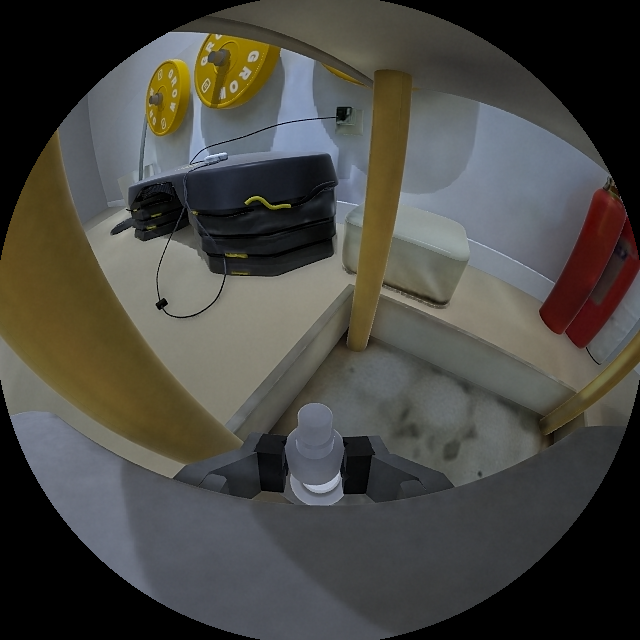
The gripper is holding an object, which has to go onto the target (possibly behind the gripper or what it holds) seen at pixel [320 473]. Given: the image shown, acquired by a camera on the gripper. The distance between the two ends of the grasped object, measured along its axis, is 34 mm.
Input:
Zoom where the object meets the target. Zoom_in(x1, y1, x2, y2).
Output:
zoom_in(260, 400, 400, 540)
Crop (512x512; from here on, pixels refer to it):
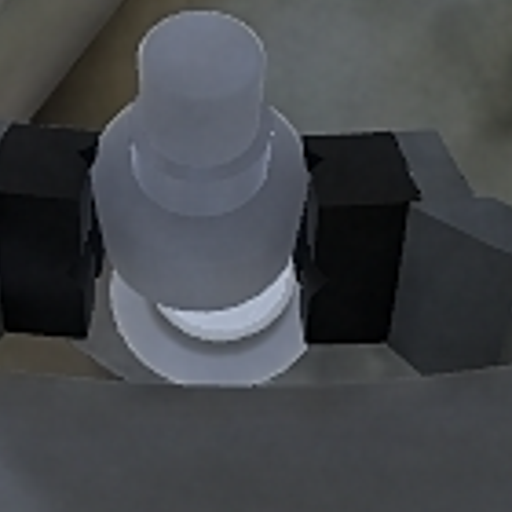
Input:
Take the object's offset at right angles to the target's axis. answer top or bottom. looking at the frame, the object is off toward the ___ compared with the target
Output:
top
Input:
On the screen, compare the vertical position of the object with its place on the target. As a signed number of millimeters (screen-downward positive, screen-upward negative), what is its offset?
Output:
-4.8 mm
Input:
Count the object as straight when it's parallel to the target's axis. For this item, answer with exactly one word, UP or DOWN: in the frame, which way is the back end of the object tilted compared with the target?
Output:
UP
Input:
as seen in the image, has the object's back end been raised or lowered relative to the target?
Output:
it's been raised.
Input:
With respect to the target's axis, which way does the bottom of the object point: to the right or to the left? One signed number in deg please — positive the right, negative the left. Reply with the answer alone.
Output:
-1
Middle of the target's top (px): (221, 269)
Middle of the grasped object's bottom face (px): (199, 227)
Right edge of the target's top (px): (293, 268)
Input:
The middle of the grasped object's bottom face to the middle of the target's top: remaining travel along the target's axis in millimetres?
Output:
Can't tell exactly when looking along the axis: probably 0 to 9 mm. A look from the side would settle it.
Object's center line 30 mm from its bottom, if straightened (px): (194, 181)
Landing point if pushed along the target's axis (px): (199, 231)
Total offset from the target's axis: 5.4 mm
